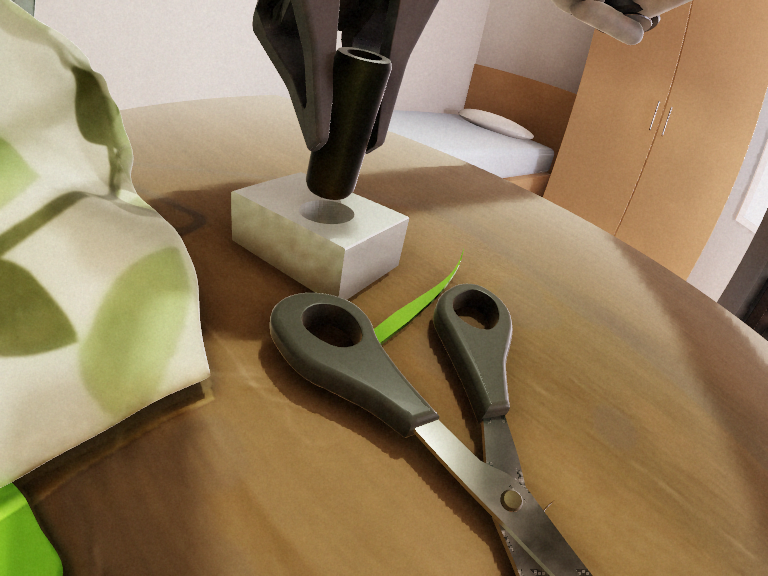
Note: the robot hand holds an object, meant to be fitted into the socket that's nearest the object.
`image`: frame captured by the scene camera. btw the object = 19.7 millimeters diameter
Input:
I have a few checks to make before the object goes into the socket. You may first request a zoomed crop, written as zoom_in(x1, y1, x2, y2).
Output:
zoom_in(140, 0, 440, 300)
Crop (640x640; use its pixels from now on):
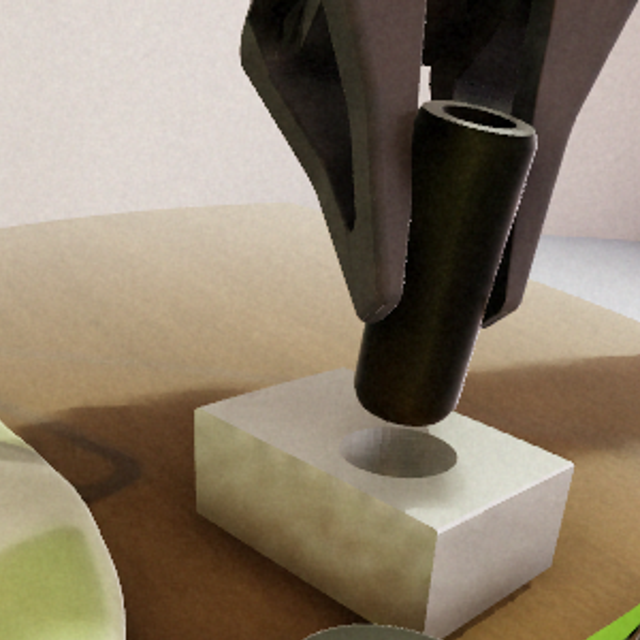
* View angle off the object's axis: 58°
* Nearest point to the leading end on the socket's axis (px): (402, 417)
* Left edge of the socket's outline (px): (338, 445)
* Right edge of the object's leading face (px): (454, 407)
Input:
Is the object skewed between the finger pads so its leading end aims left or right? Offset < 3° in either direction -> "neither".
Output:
neither
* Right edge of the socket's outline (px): (457, 457)
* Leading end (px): (404, 397)
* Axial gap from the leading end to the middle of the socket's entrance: 6.6 mm
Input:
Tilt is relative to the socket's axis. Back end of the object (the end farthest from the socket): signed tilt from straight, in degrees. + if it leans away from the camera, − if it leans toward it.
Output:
-12°
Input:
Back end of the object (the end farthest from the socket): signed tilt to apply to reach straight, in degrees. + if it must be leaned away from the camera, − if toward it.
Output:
12°
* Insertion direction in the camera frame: [-0.18, 0.80, 0.57]
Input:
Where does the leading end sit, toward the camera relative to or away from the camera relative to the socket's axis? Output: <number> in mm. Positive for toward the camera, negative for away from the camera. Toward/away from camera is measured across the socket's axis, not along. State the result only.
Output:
-9.7
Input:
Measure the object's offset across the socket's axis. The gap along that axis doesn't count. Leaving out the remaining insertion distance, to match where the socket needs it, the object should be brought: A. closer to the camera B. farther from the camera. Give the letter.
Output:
A
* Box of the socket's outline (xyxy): [338, 427, 457, 478]
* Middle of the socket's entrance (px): (398, 451)
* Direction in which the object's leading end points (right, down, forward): [-0.28, 0.65, 0.70]
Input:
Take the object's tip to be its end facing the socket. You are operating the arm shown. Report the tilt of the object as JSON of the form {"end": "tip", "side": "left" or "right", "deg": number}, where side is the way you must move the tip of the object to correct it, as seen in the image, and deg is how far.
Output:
{"end": "tip", "side": "right", "deg": 5}
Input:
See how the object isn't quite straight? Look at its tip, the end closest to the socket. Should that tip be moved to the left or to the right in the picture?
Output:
Right
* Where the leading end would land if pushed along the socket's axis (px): (400, 429)
